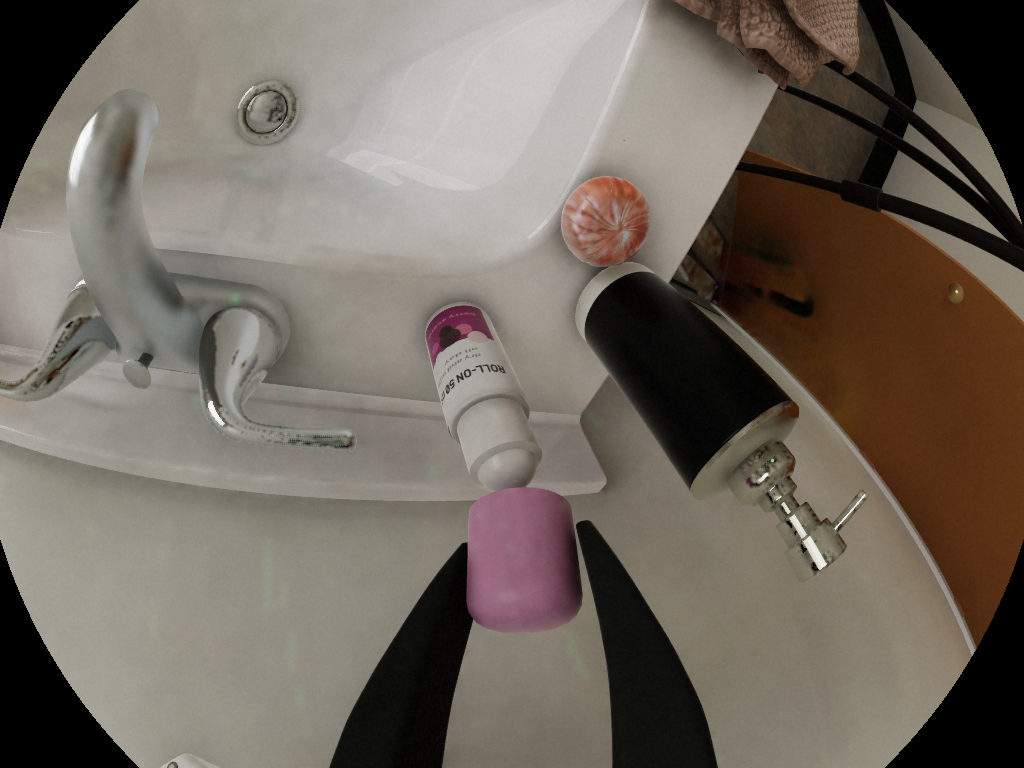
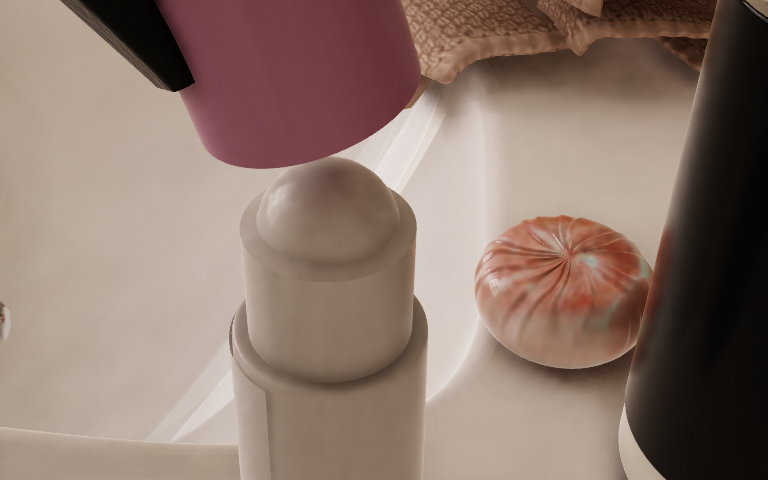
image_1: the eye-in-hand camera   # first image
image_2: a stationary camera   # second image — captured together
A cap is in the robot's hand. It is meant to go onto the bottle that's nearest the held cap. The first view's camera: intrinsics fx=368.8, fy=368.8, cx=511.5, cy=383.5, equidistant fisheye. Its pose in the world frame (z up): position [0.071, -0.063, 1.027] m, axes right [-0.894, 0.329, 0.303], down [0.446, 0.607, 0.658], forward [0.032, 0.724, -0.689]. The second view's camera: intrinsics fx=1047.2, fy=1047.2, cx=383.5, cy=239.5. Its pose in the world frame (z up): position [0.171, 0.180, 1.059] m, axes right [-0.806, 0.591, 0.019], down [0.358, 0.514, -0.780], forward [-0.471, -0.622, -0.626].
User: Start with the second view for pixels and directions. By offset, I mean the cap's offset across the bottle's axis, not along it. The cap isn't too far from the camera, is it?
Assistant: Yes, it is.

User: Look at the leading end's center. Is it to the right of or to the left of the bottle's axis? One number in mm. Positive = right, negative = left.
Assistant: -3

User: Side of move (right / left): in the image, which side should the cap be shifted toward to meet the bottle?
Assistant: Right

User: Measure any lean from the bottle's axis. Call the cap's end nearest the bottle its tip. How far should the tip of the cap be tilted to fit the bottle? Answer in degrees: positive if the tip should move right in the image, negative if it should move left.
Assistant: -16°

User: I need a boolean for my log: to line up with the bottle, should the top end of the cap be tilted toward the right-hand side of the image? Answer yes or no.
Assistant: yes
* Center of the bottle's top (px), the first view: x=515, y=488
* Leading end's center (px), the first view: x=520, y=515
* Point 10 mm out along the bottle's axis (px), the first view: x=523, y=510
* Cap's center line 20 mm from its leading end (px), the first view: x=523, y=566
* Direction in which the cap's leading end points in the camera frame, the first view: [-0.03, -0.64, 0.77]
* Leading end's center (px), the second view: x=309, y=98
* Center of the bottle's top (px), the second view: x=327, y=170
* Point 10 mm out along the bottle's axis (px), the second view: x=326, y=118
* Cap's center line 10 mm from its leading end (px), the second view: x=289, y=44
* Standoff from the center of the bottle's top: 12 mm
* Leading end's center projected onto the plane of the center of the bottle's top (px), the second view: x=311, y=163
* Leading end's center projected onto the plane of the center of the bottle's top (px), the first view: x=509, y=487

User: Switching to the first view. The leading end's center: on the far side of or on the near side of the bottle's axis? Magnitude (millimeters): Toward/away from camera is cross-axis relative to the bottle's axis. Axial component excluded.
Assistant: 3 mm to the near side

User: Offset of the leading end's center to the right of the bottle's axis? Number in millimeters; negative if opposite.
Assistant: -2
